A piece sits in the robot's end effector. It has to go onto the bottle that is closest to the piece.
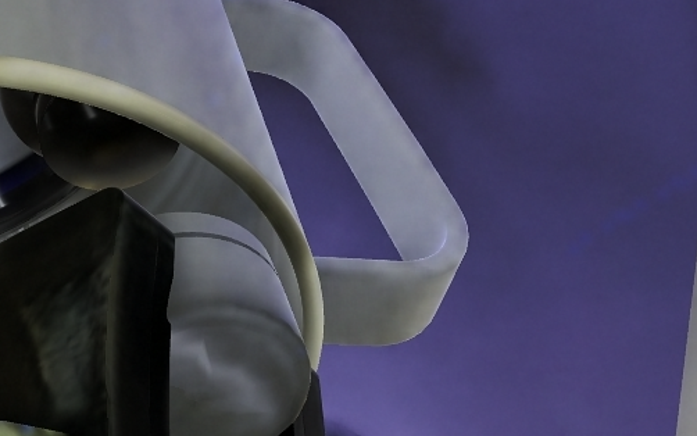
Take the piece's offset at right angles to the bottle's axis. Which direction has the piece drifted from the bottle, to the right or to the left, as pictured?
It has drifted to the right.

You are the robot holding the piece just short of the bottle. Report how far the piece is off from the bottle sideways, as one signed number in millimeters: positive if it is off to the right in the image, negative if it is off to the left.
+2 mm

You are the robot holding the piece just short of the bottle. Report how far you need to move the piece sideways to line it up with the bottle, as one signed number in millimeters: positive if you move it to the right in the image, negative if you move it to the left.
-2 mm

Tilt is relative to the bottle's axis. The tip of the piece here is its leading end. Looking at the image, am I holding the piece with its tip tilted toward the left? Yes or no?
Yes

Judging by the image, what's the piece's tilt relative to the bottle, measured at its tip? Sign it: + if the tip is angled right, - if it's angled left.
-3.4°

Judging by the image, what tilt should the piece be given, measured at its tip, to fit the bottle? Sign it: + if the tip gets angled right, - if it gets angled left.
3.4°

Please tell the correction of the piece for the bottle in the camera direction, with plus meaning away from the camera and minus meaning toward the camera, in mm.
+2 mm

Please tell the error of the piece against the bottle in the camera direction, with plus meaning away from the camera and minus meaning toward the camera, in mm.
-2 mm

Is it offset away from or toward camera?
Toward

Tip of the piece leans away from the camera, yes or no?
Yes

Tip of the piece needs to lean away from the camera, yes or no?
No

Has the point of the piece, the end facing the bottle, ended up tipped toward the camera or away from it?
Away from it
